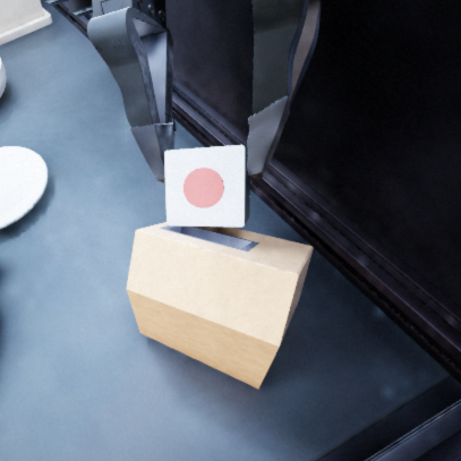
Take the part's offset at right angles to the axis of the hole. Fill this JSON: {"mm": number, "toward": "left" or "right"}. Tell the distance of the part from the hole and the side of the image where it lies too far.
{"mm": 1.5, "toward": "left"}
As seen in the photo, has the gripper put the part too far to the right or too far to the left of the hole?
It has put it too far to the left.
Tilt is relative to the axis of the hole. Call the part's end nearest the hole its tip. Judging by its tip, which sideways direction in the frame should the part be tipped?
Left
